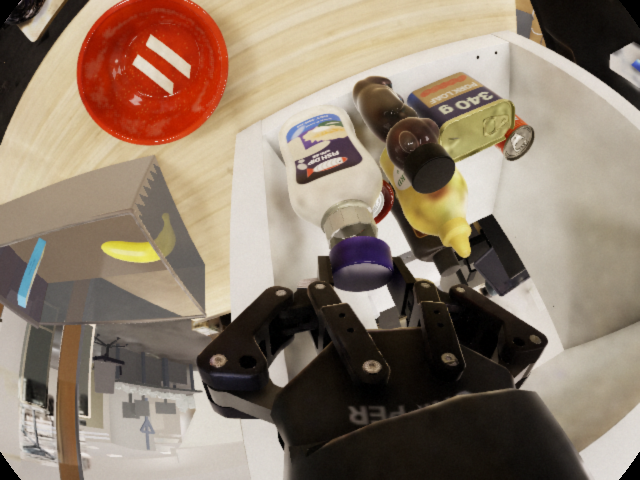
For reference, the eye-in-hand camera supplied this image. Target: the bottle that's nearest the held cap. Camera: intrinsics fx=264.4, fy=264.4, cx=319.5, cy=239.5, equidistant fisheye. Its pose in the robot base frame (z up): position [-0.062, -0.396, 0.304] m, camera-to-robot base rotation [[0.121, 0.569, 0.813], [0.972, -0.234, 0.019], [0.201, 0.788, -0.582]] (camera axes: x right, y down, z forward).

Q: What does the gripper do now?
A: Swing the held cap's back end 11° to the right, pivoting on its leading end. Shift the held cap 4.5 mm further from the camera. Then push it straight on.

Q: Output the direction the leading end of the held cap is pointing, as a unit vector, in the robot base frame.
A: [0.00, 0.20, -0.98]

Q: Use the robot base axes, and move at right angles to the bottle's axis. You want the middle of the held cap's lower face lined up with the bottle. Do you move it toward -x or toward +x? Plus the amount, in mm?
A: 4.5 mm +x

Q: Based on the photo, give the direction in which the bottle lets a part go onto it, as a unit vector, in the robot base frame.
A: [0.00, 0.00, -1.00]

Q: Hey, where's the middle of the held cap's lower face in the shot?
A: [359, 254]

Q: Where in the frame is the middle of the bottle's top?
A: [353, 239]

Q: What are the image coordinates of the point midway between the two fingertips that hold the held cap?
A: [358, 269]

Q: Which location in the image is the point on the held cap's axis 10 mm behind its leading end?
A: [360, 268]

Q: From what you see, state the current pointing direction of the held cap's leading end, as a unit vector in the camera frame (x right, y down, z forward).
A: [0.00, -0.82, 0.57]

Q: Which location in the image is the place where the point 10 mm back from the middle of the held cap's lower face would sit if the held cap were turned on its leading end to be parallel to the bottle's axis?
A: [363, 267]

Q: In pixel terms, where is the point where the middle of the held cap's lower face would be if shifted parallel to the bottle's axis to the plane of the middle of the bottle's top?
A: [352, 235]

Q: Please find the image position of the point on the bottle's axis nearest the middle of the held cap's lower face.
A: [359, 257]

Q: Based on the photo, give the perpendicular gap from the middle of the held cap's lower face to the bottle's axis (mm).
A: 4.5
